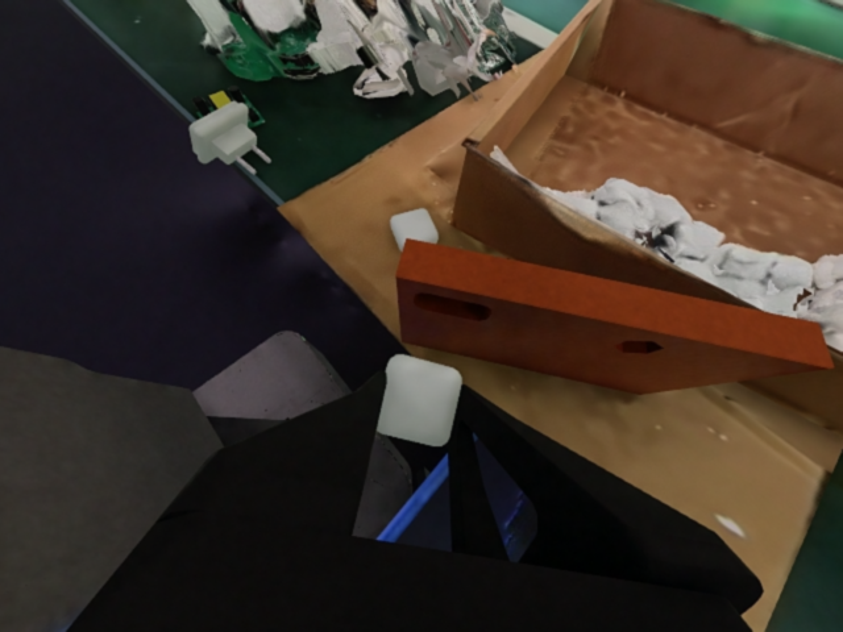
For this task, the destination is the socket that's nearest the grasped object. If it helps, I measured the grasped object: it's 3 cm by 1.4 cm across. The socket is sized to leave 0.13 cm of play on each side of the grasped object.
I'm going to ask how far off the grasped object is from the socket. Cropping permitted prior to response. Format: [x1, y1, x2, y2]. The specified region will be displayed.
[320, 270, 590, 540]
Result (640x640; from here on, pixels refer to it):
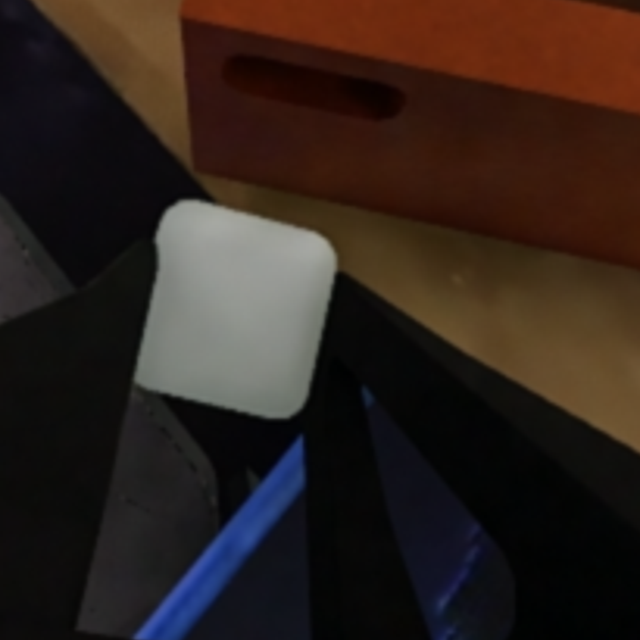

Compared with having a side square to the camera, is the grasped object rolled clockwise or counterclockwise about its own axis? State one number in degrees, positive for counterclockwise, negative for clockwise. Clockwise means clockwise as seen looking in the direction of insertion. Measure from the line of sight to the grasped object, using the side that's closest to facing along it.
-10

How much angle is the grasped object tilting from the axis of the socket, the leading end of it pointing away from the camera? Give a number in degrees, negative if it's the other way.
-11

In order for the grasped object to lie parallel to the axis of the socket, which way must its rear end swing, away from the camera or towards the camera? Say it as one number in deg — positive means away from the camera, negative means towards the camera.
-11

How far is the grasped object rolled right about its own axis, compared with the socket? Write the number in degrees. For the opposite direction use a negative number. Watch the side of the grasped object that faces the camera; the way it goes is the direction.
+9

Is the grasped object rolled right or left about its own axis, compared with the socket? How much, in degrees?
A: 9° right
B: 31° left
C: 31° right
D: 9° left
A

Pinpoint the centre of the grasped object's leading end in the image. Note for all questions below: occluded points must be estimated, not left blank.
(254,216)

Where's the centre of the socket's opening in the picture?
(311,89)

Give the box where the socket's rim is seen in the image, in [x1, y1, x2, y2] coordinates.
[221, 54, 406, 120]

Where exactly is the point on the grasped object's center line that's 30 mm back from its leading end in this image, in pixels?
(208,400)

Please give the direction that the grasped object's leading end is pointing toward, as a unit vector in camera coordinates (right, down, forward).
[0.25, -0.95, 0.19]

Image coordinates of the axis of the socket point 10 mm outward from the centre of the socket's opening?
(301,141)

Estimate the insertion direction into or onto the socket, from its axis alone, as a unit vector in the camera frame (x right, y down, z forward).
[0.21, -0.90, 0.37]

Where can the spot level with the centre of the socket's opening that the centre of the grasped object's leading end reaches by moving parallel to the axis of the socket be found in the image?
(281,91)
